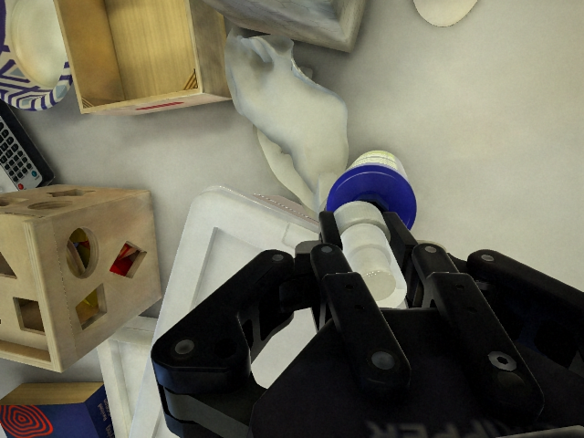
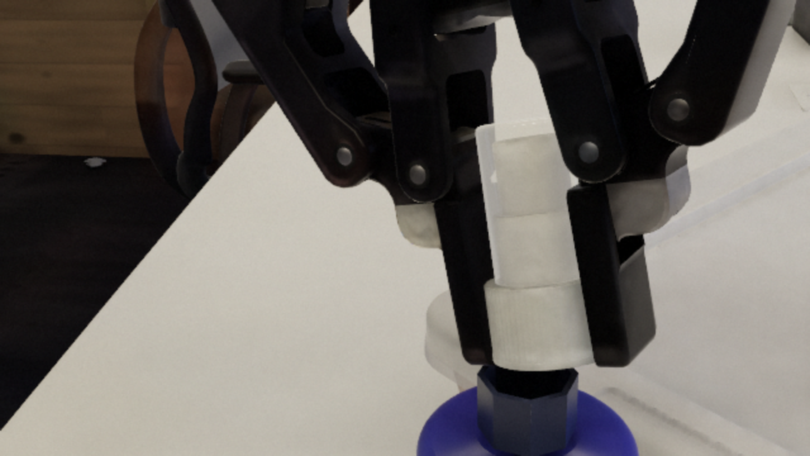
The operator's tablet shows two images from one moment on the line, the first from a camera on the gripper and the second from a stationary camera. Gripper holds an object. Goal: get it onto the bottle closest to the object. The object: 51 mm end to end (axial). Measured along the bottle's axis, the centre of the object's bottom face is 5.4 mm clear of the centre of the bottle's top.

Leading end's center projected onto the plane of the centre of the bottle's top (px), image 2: (556, 373)
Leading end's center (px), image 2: (556, 353)
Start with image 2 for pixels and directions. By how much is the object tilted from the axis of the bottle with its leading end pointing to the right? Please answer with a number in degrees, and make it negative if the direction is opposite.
+9
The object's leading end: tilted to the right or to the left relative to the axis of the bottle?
Right
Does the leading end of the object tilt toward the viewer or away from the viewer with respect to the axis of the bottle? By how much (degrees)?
Toward, 19 deg
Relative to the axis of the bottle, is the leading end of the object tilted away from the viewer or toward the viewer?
Toward
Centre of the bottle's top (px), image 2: (527, 373)
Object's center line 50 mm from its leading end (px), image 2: (526, 124)
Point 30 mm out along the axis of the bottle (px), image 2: (528, 252)
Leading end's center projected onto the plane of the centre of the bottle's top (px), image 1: (356, 222)
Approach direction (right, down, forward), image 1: [0.26, -0.25, 0.93]
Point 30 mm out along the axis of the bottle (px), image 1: (364, 236)
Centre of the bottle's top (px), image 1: (368, 218)
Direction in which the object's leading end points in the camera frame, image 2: [0.15, 0.98, 0.10]
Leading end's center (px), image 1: (355, 225)
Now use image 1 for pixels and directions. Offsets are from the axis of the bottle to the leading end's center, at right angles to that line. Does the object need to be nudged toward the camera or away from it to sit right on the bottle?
Toward it
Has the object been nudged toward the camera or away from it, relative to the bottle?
Away from it
